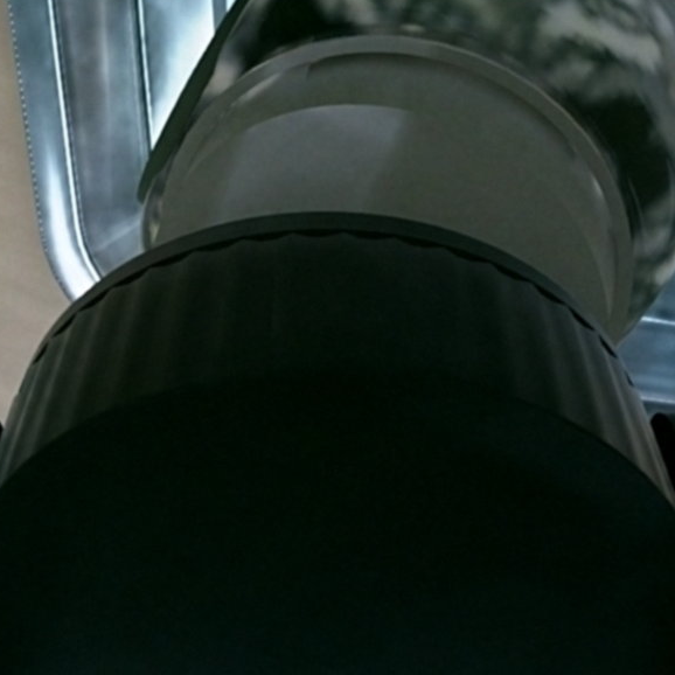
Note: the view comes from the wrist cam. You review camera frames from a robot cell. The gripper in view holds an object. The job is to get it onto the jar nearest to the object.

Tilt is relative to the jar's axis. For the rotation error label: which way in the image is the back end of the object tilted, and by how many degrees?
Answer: Right, 14°

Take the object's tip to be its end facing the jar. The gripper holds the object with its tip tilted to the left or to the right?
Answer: The tip is tilted to the left.

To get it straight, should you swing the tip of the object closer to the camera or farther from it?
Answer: farther

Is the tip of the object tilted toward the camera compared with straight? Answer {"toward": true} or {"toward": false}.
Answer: {"toward": true}

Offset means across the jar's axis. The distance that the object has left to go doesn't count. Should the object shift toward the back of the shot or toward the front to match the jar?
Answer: Toward the front

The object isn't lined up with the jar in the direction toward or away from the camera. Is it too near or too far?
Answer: Too far

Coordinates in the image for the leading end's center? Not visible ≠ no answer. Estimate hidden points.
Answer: (324, 469)

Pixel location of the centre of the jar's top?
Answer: (364, 325)

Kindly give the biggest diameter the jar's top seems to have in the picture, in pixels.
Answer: 467

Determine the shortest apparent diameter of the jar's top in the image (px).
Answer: 388

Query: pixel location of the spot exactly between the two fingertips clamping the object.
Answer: (323, 488)

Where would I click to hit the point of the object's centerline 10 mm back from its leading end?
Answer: (324, 550)

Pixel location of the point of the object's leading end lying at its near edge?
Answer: (415, 218)

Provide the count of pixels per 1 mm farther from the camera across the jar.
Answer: 7.0

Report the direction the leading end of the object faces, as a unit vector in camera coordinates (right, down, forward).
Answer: [0.02, -0.54, 0.84]

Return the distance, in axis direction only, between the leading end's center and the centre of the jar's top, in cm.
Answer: 1.96

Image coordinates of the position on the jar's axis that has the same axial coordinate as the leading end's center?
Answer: (329, 428)

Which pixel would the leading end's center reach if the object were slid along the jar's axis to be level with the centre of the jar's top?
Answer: (360, 362)

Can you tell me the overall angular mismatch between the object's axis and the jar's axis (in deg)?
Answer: 14
